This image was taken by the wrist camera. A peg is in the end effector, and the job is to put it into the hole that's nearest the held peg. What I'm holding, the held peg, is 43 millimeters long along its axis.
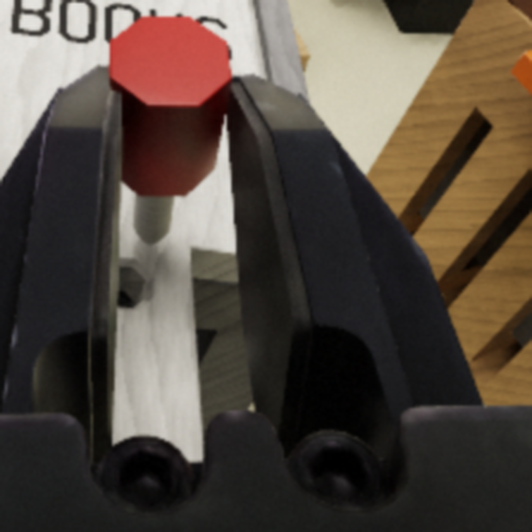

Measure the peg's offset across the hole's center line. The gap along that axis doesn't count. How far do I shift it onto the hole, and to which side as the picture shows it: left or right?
1.1 mm to the left
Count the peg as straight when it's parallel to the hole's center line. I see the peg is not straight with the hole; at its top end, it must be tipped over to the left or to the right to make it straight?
It must be tipped to the right.
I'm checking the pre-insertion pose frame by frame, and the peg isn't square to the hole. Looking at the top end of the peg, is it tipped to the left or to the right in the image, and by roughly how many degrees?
To the left, about 7.8°
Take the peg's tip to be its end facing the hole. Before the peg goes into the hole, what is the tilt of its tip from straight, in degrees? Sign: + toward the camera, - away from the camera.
-7.0°
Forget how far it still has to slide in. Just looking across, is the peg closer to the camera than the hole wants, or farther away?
farther away
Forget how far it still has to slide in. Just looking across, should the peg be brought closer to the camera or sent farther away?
closer
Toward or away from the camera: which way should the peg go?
Toward the camera
